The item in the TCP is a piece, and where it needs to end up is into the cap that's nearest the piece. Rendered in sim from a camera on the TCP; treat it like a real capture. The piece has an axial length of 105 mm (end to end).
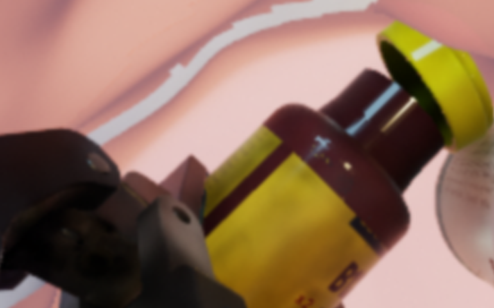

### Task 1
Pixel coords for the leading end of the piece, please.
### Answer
(402, 109)
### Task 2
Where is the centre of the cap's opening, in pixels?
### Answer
(414, 94)
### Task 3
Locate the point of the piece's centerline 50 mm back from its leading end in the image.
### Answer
(273, 238)
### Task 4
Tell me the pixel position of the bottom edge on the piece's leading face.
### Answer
(441, 149)
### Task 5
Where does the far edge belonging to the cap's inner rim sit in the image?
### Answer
(405, 100)
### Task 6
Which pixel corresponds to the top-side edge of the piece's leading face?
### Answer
(363, 69)
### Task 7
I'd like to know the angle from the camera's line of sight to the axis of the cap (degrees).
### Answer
79°
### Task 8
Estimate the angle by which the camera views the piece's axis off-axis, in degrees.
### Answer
75°
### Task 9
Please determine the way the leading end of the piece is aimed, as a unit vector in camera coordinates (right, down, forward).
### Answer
[0.71, -0.70, 0.13]
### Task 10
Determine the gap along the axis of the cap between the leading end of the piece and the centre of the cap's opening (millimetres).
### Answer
5.3 mm
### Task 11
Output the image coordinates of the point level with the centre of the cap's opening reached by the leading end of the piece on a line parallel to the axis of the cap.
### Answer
(418, 99)
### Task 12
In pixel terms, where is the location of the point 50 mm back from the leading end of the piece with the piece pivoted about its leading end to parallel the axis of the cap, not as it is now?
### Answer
(251, 206)
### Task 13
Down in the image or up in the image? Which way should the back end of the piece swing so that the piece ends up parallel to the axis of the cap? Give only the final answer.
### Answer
up
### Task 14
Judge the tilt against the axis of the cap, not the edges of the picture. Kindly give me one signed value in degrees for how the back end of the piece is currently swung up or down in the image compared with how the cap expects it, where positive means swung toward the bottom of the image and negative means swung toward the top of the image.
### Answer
+12°
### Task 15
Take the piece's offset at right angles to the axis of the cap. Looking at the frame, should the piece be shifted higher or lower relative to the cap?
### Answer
Higher
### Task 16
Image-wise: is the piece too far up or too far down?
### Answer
Too far down
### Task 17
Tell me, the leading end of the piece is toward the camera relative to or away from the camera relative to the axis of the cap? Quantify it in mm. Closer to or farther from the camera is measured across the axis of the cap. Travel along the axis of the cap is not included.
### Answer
Unclear from this view: somewhere between 5.0 mm toward and 9.0 mm away. A closer look or another angle would help.
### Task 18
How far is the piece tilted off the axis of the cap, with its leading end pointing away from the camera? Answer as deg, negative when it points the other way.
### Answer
6
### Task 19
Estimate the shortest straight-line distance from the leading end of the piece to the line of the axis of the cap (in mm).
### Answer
1.7 mm
